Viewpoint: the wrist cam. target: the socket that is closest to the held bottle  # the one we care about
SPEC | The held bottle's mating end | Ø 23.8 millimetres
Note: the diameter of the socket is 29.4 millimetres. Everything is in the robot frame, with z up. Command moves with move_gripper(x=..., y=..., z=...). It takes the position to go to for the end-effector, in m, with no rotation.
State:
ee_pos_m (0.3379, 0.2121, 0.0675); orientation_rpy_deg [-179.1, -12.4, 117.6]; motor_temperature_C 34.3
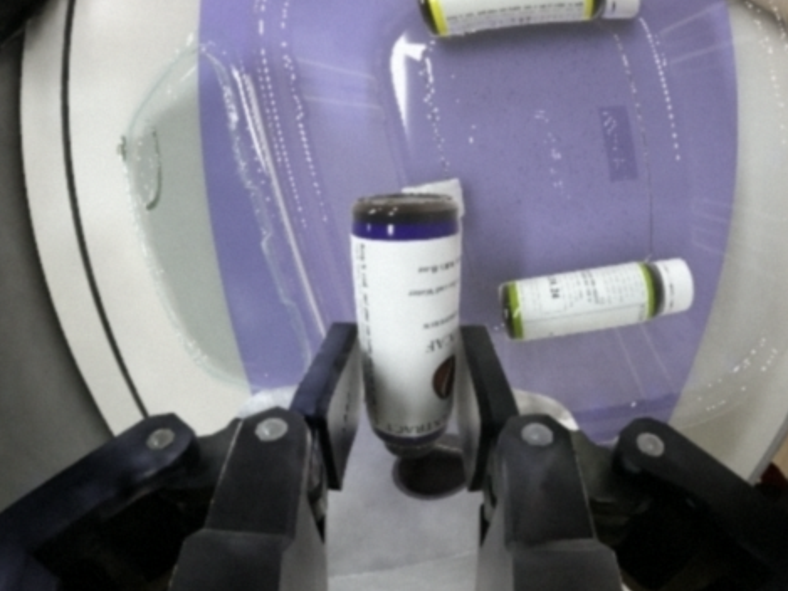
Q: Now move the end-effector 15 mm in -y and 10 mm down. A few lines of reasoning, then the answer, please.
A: Now at (0.3379, 0.2121, 0.0675)
Move by (0.0000, -0.0150, -0.0100)
x: 0.3379 + 0.0000 = 0.3379
y: 0.2121 - 0.0150 = 0.1971
z: 0.0675 - 0.0100 = 0.0575
Answer: move_gripper(x=0.3379, y=0.1971, z=0.0575)
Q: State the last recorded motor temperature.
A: 34.3 C
